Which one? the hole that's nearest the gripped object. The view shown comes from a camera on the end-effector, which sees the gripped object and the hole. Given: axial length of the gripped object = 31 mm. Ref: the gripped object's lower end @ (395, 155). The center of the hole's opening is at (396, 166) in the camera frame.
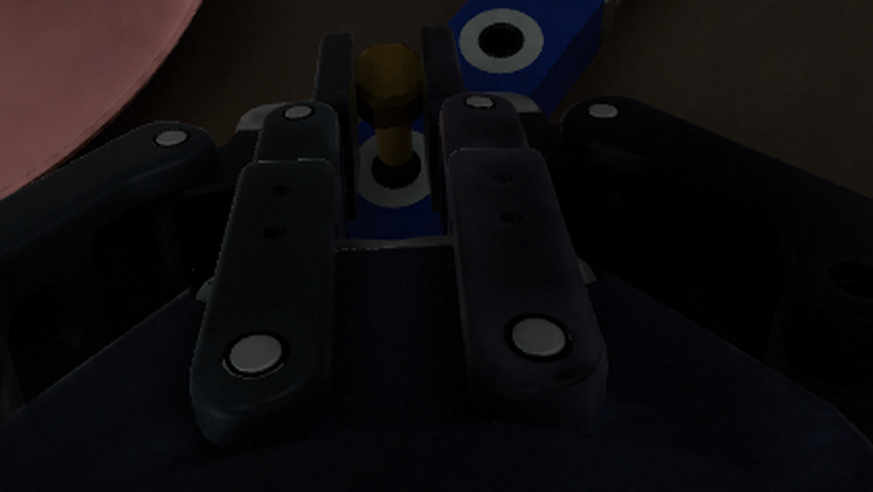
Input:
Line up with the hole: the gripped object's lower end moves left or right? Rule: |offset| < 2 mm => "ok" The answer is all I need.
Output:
ok

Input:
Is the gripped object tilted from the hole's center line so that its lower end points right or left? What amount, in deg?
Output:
left, 4.6 deg

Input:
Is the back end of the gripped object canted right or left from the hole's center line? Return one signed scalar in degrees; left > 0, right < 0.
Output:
-4.6

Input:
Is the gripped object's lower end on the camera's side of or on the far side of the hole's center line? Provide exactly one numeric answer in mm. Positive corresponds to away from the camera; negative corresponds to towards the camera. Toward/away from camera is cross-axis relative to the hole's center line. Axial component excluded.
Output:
1.7

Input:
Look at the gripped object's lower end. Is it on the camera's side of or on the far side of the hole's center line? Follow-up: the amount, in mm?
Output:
far side, 1.7 mm
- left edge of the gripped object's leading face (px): (379, 158)
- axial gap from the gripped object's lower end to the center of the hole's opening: 2.0 mm
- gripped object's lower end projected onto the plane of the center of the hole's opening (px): (396, 160)
